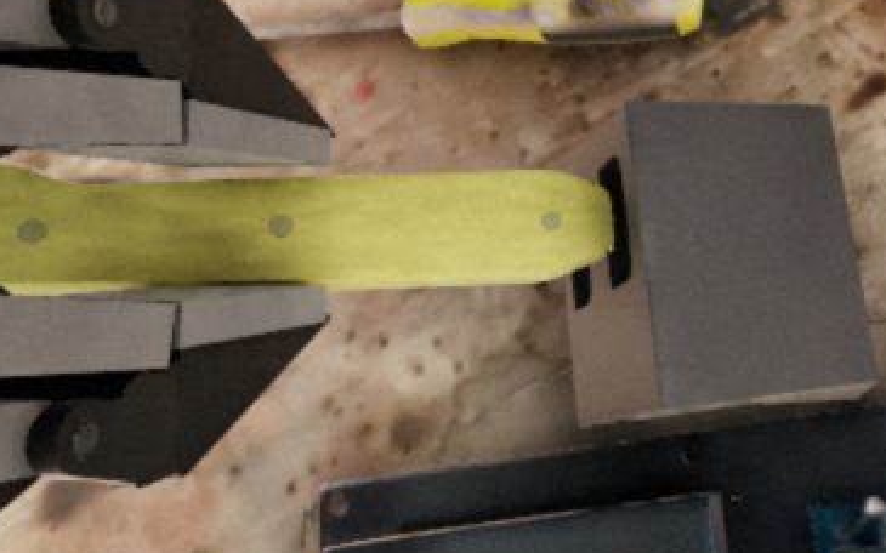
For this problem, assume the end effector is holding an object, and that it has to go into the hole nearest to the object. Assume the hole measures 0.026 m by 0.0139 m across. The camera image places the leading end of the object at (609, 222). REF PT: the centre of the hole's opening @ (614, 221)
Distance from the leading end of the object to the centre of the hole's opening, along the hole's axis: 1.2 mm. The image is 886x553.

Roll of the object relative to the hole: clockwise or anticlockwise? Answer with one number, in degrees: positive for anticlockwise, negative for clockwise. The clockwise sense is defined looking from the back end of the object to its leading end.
-1
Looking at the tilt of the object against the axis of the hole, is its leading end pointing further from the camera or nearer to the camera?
Nearer
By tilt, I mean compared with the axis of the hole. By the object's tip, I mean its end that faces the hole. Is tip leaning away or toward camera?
toward
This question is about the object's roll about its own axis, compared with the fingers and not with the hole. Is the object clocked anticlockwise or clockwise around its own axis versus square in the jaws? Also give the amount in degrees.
Anticlockwise, 13°
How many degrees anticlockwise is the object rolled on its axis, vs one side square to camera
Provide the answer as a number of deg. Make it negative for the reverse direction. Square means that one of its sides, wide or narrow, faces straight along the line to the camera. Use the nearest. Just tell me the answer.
+13
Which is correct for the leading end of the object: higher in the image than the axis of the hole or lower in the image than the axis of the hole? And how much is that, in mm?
Lower, 0.1 mm
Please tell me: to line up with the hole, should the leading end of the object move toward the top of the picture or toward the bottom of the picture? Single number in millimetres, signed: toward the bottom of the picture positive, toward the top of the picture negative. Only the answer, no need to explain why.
-0.1
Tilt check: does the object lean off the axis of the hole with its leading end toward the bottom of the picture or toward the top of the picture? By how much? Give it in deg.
Down, 1°
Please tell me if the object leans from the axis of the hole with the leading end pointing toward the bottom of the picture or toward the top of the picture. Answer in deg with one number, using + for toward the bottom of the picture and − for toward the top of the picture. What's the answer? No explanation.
+1
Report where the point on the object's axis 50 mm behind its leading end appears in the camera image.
(343, 229)
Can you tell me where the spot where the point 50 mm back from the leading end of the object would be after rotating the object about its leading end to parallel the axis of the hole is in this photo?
(344, 232)
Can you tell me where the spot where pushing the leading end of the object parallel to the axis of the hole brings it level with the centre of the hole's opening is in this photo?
(614, 222)
